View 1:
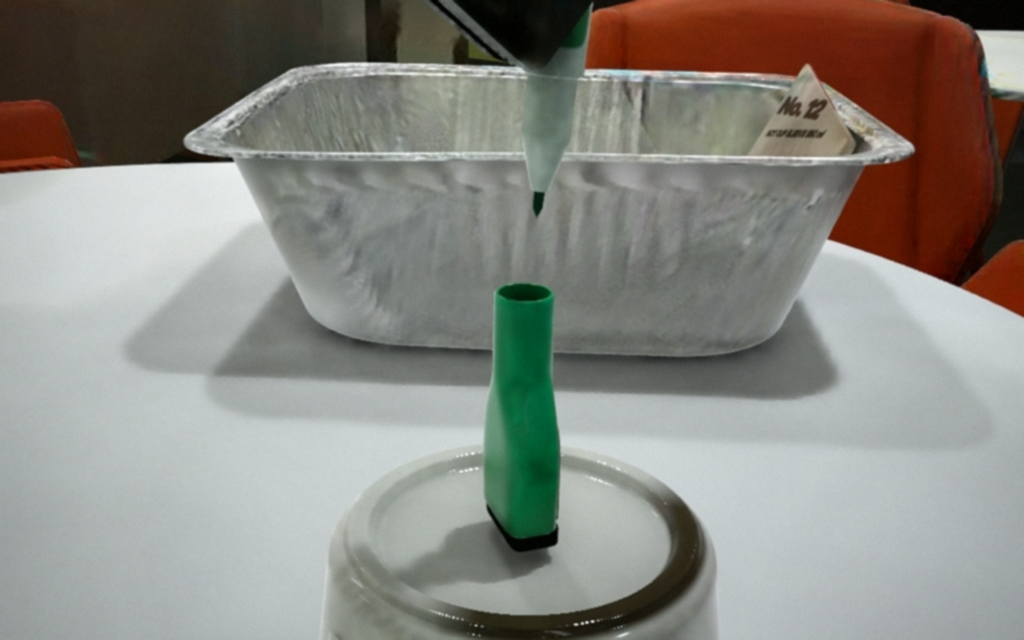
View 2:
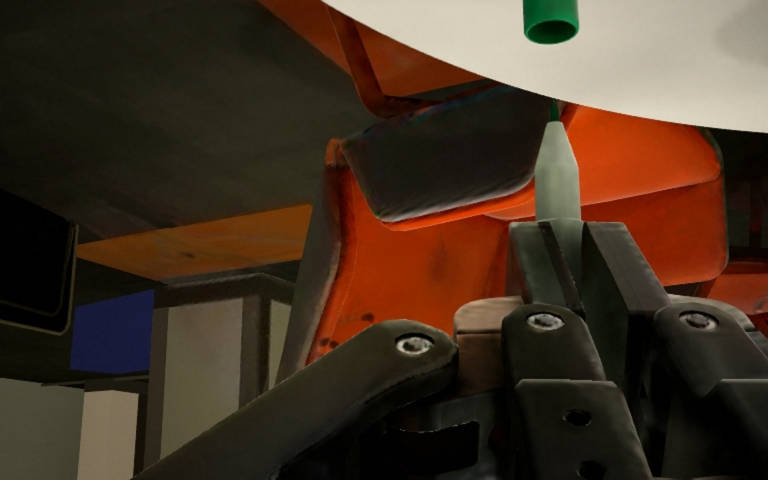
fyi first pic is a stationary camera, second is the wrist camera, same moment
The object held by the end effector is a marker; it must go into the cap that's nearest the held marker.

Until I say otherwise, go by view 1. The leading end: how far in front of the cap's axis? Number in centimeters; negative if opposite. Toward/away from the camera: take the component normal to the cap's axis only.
-0.09
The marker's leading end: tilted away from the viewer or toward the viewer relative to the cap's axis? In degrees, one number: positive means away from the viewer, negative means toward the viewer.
-3
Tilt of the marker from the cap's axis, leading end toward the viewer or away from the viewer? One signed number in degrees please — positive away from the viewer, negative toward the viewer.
-3
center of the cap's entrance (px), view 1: (524, 292)
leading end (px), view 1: (536, 218)
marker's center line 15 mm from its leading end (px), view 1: (546, 132)
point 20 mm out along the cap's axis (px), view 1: (527, 181)
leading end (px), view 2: (553, 98)
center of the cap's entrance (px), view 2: (551, 32)
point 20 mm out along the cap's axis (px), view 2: (556, 126)
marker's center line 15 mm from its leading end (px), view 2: (556, 173)
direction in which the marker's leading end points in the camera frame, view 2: [0.00, -0.98, 0.18]
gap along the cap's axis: 1.33 cm
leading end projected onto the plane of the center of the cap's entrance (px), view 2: (550, 37)
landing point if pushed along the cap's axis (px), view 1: (534, 291)
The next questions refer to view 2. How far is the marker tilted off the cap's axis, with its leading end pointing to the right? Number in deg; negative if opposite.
0
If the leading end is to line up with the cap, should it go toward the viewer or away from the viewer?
toward
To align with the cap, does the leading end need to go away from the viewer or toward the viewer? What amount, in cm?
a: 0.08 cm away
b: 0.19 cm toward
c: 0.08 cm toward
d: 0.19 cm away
b
